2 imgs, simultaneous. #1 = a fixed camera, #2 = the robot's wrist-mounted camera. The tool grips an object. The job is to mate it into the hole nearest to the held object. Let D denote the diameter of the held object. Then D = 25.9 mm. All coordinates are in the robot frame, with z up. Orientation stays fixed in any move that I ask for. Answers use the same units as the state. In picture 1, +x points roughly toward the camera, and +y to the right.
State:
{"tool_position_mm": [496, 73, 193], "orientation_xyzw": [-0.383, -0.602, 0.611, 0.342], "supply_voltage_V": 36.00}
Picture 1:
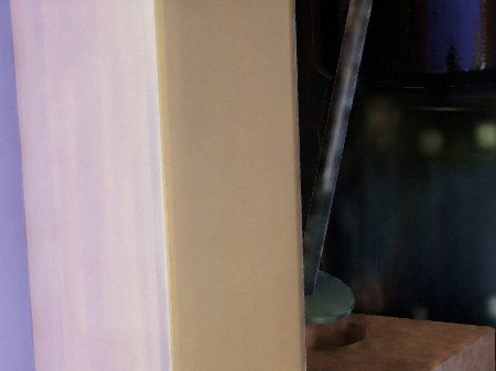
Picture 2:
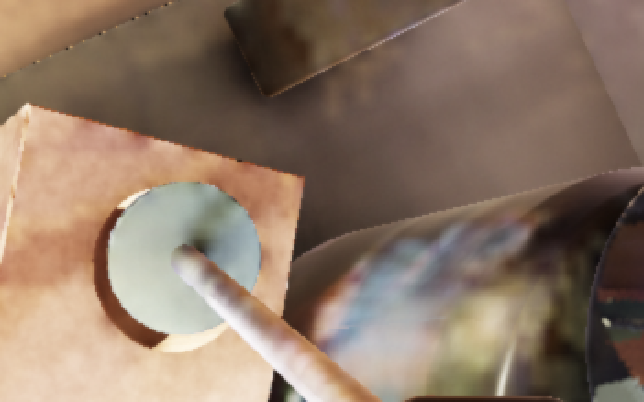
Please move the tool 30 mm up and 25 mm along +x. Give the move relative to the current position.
[25, 0, 30]
